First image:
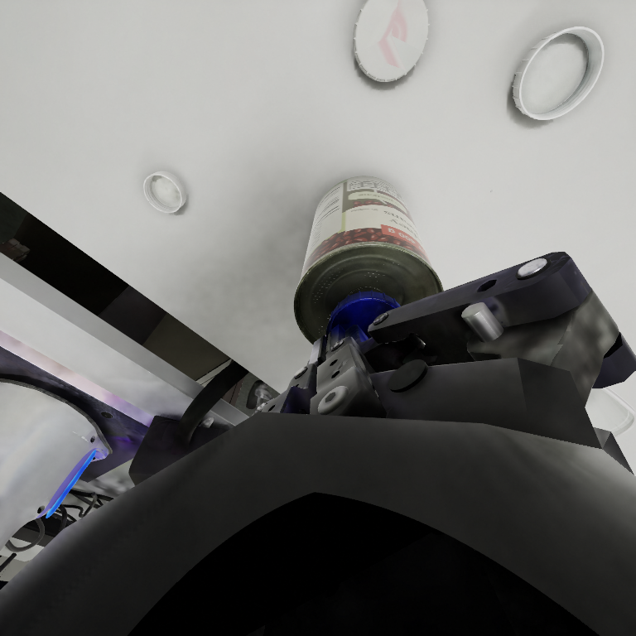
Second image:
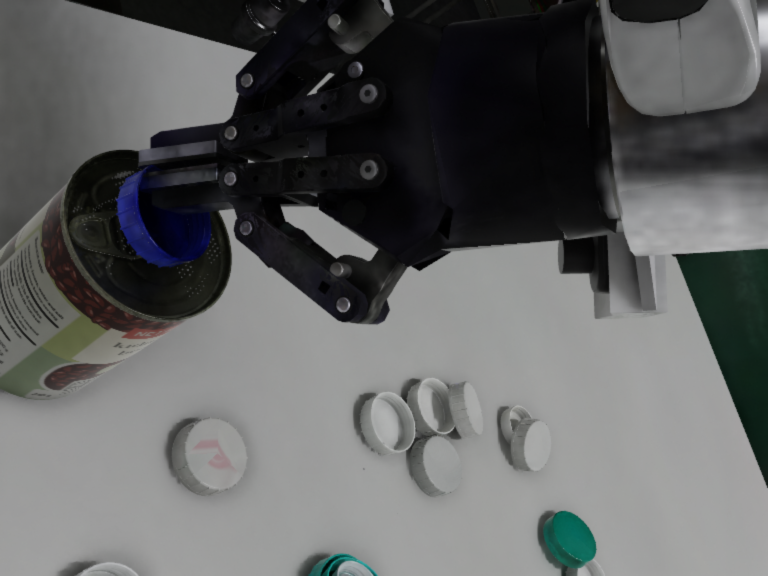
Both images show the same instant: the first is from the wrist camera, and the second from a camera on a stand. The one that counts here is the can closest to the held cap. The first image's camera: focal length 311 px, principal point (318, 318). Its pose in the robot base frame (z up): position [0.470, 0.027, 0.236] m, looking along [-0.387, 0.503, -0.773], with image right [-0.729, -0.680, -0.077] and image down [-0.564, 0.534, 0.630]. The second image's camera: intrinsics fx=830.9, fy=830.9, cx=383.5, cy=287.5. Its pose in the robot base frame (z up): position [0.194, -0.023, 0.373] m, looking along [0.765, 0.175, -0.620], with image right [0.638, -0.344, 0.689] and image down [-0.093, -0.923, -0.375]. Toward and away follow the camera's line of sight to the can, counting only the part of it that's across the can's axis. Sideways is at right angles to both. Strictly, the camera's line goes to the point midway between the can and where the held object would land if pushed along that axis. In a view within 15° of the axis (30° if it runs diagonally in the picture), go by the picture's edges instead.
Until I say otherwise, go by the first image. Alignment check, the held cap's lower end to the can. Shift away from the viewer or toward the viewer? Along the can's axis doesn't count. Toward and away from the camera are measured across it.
toward
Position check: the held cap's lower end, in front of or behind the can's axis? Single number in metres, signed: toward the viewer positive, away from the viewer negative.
-0.0039
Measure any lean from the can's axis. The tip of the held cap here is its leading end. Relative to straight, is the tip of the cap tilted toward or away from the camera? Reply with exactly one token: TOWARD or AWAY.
AWAY
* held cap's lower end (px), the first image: (367, 326)
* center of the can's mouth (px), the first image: (367, 312)
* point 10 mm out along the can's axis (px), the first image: (368, 325)
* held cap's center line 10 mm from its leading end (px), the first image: (368, 336)
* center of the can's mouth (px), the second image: (154, 232)
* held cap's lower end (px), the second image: (154, 220)
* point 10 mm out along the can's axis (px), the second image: (167, 222)
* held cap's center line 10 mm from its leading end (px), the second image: (172, 213)
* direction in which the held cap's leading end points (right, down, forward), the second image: [-0.84, 0.24, 0.48]
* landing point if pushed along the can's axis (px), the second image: (145, 227)
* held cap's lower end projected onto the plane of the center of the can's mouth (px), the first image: (367, 318)
